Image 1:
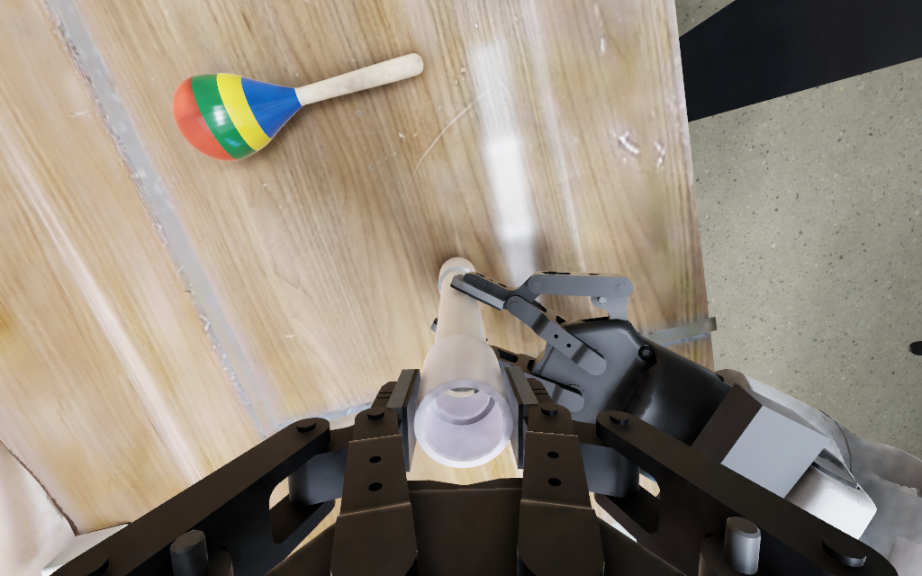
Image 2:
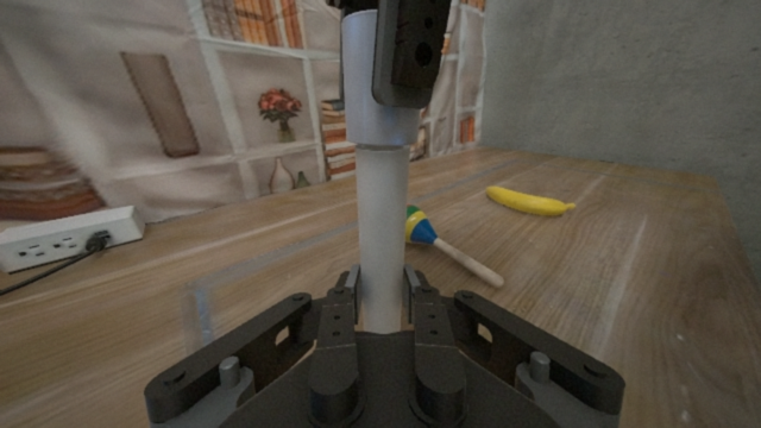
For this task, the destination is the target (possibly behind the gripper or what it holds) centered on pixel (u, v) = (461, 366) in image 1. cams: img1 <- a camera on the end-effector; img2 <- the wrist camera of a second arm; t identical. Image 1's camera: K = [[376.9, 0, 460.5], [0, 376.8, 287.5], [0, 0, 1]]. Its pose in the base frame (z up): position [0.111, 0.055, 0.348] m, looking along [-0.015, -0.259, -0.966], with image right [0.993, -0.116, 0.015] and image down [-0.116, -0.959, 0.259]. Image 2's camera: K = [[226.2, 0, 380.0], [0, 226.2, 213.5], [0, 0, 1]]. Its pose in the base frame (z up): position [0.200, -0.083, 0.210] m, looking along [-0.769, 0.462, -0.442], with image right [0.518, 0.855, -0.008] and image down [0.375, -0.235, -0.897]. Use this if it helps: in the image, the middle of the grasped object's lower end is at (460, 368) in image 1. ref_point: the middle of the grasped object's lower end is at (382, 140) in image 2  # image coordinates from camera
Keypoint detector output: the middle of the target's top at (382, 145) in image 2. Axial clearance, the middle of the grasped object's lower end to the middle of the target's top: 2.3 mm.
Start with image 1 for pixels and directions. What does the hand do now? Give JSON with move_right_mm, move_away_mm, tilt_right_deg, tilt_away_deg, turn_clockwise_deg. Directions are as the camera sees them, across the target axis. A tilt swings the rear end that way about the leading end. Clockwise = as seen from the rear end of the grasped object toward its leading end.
{"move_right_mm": 0.2, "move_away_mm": -0.1, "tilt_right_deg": 0, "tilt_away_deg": 2, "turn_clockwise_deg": 0}
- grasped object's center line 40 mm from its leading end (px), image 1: (463, 419)
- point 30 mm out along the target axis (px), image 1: (462, 402)
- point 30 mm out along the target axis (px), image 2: (382, 72)
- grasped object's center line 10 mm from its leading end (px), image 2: (382, 117)
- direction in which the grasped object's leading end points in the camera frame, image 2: [-0.02, 0.90, 0.43]
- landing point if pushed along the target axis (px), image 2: (382, 145)
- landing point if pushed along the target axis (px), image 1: (460, 366)
